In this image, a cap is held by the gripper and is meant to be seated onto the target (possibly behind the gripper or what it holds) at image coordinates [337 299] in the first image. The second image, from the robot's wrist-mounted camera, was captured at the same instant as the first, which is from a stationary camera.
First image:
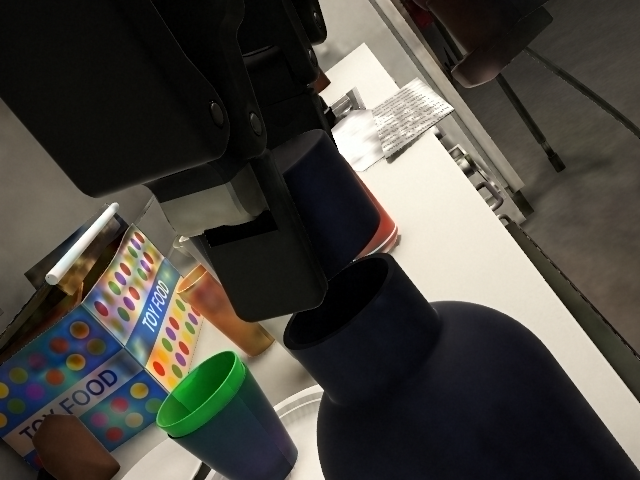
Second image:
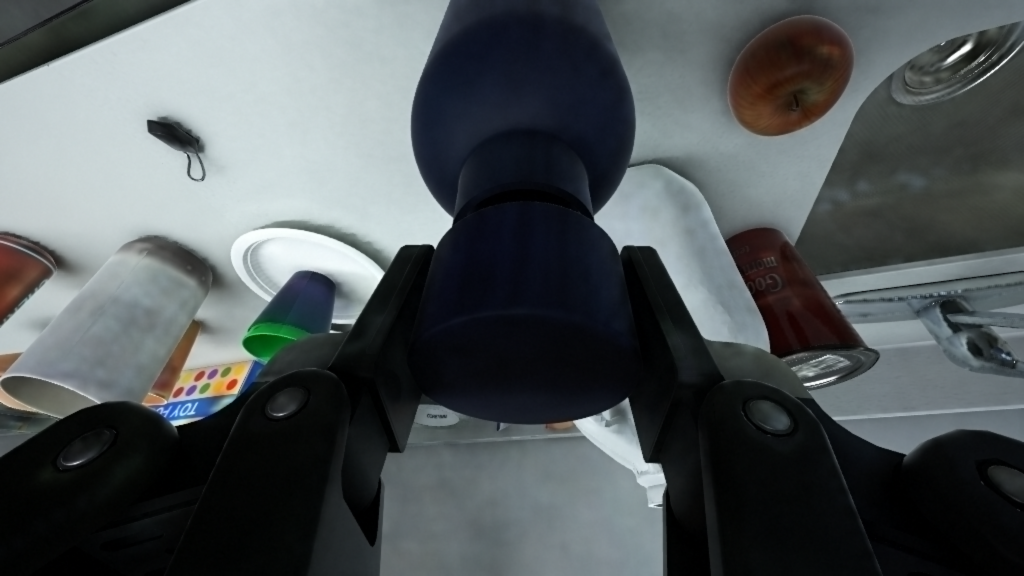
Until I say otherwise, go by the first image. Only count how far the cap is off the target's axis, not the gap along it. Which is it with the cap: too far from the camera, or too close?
Too close to the camera, 1.2 mm.
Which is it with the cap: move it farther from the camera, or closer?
Move it farther from the camera, 1.2 mm.
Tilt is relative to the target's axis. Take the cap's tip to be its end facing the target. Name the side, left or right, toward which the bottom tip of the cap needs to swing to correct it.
right
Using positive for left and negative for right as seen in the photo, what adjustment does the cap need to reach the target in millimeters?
+1.3 mm
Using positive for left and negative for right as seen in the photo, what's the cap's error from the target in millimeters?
-1.3 mm
